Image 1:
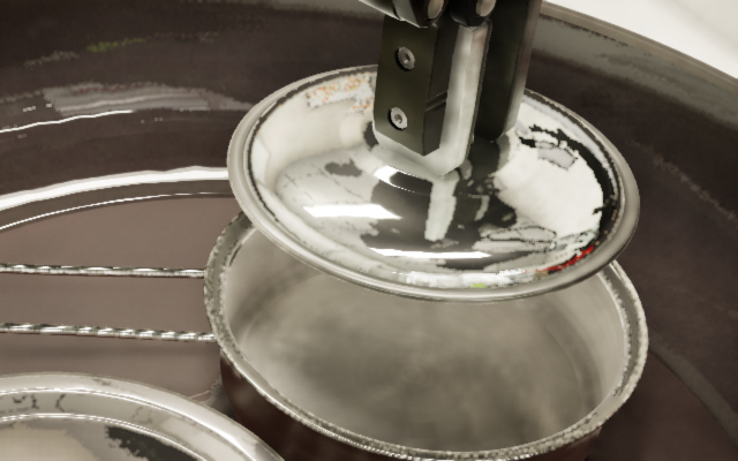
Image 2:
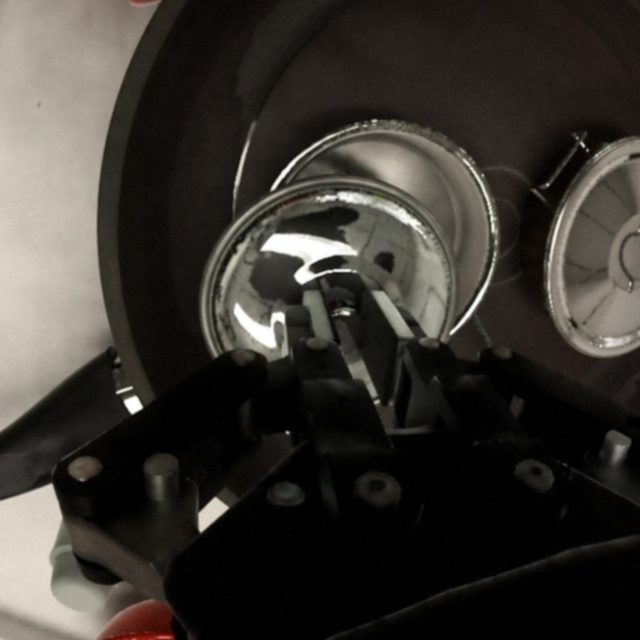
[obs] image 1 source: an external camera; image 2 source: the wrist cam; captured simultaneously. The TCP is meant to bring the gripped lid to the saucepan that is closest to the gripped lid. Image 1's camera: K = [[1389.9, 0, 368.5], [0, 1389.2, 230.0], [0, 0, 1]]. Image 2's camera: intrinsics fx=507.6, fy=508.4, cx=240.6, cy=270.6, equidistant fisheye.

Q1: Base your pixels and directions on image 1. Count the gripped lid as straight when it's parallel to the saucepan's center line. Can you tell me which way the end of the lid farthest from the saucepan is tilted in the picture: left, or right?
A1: Left

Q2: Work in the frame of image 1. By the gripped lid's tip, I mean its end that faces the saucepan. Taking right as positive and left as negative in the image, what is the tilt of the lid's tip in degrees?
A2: 2°

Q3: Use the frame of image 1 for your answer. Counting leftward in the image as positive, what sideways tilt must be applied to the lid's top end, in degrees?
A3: -2°

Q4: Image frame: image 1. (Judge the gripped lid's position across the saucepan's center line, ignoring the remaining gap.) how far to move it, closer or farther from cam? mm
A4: closer, 26.1 mm

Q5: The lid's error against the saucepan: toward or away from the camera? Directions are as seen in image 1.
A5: Away

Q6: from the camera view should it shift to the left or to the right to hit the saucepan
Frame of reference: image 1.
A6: to the right
